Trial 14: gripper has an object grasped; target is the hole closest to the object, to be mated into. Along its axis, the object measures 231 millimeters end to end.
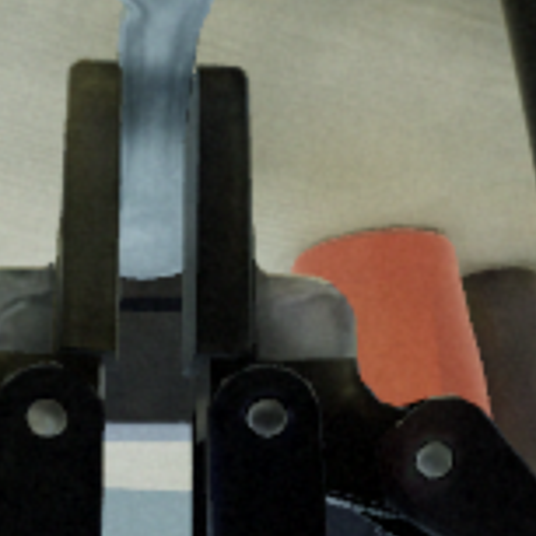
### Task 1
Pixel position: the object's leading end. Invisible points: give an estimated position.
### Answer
(141, 273)

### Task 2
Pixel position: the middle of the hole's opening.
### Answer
(158, 304)

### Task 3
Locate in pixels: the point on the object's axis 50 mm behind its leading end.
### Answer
(149, 184)

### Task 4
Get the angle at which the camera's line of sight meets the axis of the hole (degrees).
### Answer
16°

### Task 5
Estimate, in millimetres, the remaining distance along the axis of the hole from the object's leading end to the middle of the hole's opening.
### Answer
Unclear at this size: roughly 19 to 42 mm. A closer look would settle it.

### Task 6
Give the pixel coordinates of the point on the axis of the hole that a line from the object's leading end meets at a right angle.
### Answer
(166, 277)

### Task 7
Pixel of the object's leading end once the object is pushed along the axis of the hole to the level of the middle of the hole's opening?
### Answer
(136, 300)

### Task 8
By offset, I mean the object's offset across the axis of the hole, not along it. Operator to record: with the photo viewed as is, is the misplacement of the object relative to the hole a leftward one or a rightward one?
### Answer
Leftward

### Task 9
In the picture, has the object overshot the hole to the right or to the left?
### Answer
It has overshot to the left.

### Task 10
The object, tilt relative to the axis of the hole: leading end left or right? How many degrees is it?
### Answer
Right, 2°
